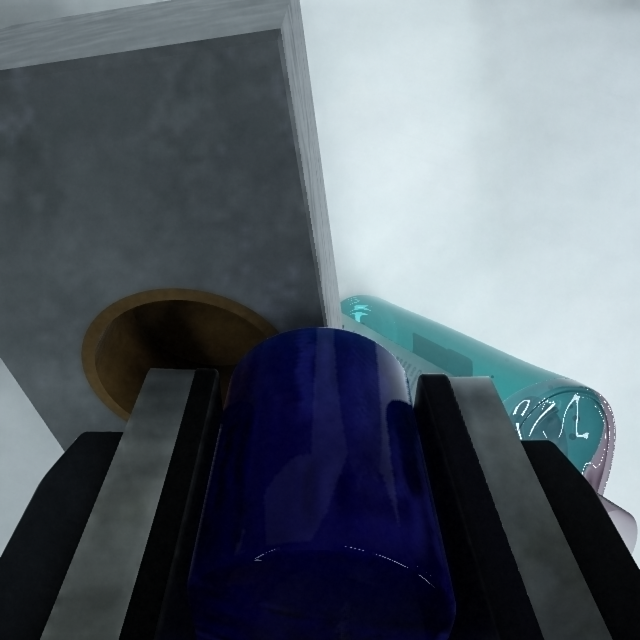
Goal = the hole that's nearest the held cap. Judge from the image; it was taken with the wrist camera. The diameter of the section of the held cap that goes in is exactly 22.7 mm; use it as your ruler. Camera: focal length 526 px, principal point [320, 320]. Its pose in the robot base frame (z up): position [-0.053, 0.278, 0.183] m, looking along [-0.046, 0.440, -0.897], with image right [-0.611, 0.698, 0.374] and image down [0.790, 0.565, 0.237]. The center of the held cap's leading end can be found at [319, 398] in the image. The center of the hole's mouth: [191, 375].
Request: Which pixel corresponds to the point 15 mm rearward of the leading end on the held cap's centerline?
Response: [317, 503]

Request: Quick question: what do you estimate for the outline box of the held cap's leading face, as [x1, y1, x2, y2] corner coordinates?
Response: [229, 325, 410, 457]

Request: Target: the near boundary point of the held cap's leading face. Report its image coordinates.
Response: [337, 326]

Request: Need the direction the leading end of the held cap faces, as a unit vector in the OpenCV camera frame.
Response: [0.01, -0.58, 0.81]

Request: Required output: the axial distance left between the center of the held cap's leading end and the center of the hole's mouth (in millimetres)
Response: 8.1

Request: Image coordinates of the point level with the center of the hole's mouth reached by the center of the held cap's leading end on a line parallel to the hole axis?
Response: [319, 354]

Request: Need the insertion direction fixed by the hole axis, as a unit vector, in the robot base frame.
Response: [-0.53, 0.00, -0.85]

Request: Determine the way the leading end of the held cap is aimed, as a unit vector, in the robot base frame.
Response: [-0.50, 0.04, -0.86]

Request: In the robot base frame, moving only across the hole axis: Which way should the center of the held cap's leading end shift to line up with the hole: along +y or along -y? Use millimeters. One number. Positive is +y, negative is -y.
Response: -9.5

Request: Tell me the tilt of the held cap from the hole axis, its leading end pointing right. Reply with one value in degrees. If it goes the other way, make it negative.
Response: +1

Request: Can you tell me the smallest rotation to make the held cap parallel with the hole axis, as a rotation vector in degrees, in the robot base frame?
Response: [-2, 1, 1]

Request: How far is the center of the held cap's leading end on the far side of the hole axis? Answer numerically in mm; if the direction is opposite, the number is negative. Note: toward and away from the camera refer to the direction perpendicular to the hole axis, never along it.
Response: -7.3

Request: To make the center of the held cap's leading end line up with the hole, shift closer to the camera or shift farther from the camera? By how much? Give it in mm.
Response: 7.3 mm farther

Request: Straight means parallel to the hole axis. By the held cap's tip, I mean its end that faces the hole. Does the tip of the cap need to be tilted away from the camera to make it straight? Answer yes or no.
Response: no
